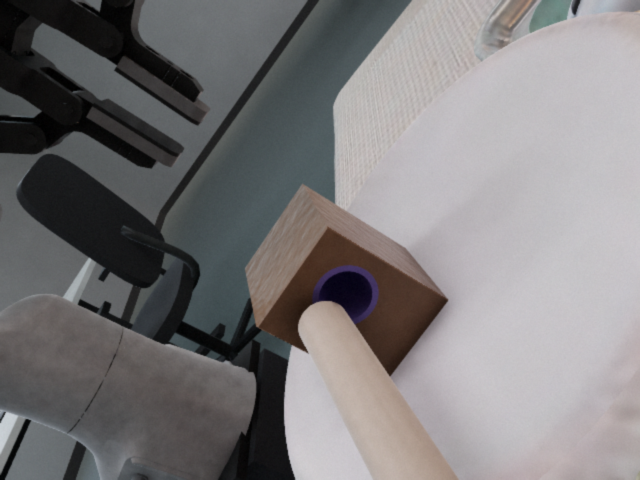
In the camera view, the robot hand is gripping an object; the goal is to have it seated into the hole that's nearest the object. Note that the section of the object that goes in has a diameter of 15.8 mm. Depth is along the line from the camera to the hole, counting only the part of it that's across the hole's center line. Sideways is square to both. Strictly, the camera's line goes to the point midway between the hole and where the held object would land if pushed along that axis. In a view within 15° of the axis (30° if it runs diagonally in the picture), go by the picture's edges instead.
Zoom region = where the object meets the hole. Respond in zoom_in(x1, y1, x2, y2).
zoom_in(260, 270, 440, 450)
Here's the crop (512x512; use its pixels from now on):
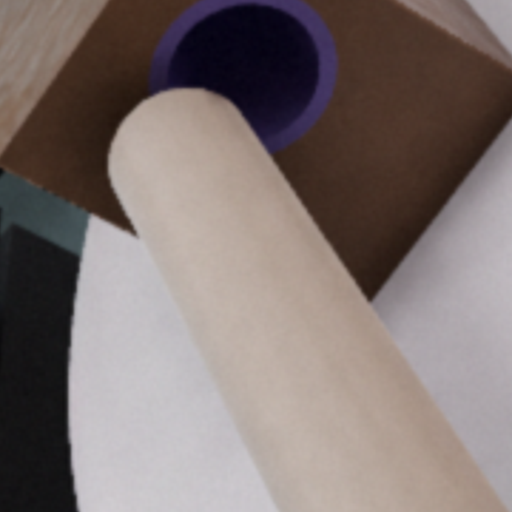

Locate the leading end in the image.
(174, 144)

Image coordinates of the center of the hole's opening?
(243, 75)

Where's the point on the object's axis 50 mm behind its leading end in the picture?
(344, 435)

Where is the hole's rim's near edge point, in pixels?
(216, 11)

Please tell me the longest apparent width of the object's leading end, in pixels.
141 px

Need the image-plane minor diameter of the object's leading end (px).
116 px

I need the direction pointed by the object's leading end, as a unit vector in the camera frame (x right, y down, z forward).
[-0.29, -0.38, 0.88]

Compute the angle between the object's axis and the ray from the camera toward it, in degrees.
34°

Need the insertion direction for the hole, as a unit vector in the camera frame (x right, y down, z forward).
[-0.18, -0.36, 0.92]

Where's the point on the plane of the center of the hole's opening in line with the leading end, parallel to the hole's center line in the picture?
(168, 131)

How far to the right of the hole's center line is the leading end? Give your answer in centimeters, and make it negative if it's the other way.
-1.00

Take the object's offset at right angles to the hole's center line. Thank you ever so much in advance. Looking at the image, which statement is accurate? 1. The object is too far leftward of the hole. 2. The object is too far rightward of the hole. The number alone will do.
1

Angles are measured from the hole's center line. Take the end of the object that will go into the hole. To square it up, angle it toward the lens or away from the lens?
Away from the lens

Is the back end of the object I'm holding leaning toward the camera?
No.

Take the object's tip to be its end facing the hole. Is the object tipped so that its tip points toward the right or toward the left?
Its tip points toward the left.

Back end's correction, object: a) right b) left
b

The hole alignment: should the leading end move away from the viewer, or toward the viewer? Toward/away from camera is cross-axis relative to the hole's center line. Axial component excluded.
toward

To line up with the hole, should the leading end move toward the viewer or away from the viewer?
toward

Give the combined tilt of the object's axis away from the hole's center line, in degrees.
6°
